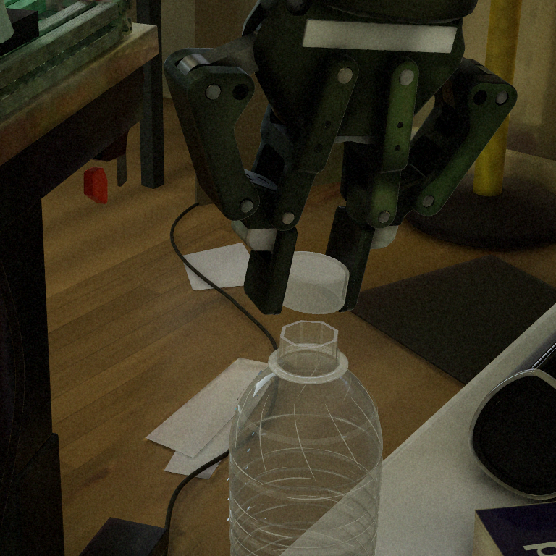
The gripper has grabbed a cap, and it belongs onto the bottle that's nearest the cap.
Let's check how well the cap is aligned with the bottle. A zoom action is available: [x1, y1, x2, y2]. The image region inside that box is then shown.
[240, 240, 360, 360]
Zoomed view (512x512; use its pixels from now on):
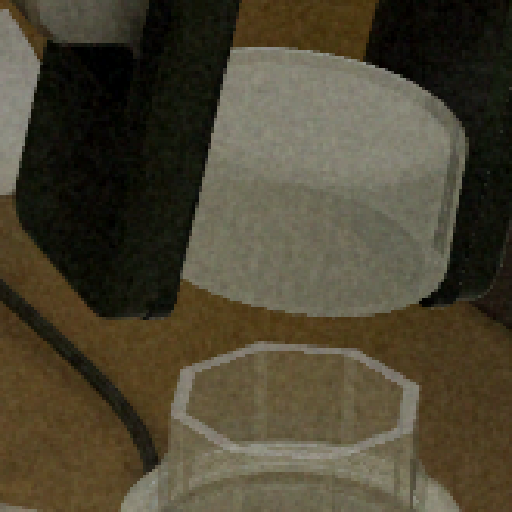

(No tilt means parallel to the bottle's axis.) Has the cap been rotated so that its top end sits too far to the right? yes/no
yes

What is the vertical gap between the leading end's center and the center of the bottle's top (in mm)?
14.7

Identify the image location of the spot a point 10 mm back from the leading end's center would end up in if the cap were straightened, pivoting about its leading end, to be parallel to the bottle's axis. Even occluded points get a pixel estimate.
(291, 143)

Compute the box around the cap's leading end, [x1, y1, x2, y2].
[132, 171, 446, 318]

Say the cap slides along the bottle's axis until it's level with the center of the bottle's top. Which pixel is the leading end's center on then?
(284, 386)

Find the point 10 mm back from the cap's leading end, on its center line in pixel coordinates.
(306, 144)

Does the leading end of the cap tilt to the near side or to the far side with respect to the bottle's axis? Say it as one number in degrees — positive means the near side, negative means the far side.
0

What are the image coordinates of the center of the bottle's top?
(295, 400)

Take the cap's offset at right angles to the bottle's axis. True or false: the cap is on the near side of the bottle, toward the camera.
False

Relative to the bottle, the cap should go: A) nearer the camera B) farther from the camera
A

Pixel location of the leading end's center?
(288, 243)

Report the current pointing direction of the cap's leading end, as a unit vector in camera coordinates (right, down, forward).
[-0.15, 0.89, 0.42]

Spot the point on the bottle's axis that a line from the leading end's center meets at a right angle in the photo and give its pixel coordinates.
(299, 256)
